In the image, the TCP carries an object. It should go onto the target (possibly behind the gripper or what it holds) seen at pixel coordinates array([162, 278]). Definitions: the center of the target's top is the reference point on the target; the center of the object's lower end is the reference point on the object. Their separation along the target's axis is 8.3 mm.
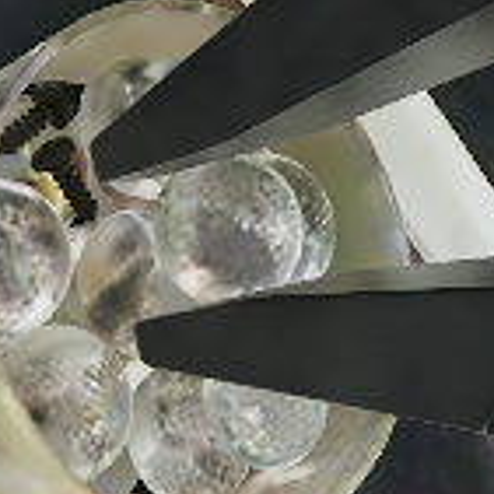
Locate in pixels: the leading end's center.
(225, 230)
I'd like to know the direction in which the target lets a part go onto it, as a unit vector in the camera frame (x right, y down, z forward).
[-0.52, 0.20, 0.83]
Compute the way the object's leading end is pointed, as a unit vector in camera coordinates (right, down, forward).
[-0.25, 0.15, 0.96]
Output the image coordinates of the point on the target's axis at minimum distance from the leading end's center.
(212, 266)
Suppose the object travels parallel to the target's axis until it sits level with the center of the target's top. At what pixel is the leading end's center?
(174, 244)
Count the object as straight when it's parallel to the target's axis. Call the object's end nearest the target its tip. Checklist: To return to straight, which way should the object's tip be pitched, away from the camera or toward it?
The tip should be pitched 17° toward the camera.
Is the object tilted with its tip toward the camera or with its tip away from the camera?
It's tilted 17° with its tip away from the camera.
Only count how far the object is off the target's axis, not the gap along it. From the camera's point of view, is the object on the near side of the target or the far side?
The far side.
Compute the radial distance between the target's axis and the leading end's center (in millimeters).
4.2 mm
